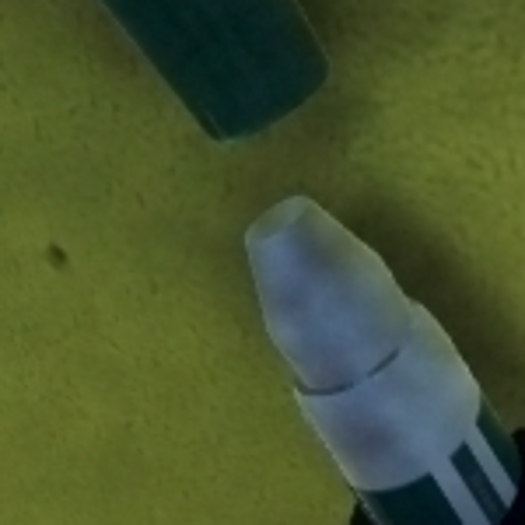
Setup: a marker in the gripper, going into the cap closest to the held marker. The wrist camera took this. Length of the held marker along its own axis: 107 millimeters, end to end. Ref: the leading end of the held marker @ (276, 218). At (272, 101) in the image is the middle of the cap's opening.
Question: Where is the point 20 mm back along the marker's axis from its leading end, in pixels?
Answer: (371, 368)
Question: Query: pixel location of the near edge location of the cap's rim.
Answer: (284, 115)
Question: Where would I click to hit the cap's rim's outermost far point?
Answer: (261, 88)
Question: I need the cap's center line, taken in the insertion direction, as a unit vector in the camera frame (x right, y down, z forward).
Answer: [-0.54, -0.82, -0.18]
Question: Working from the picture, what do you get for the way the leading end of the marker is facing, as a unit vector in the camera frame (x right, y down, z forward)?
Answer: [-0.52, -0.84, -0.13]
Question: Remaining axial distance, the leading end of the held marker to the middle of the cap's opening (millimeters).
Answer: 8.5 mm
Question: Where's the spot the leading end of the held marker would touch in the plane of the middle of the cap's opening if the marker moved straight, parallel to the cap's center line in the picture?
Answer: (232, 154)
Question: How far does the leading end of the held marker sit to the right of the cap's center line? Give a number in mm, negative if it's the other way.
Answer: -6.8
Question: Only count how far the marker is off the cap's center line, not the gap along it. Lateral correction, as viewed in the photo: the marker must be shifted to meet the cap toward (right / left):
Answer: Right
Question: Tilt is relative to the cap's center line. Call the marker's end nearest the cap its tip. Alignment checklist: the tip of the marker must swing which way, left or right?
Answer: left
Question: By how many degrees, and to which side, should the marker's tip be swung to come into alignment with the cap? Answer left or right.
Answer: 2 degrees, left
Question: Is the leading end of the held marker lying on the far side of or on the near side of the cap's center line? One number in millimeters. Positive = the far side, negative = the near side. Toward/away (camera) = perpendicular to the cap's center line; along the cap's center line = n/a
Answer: -8.3
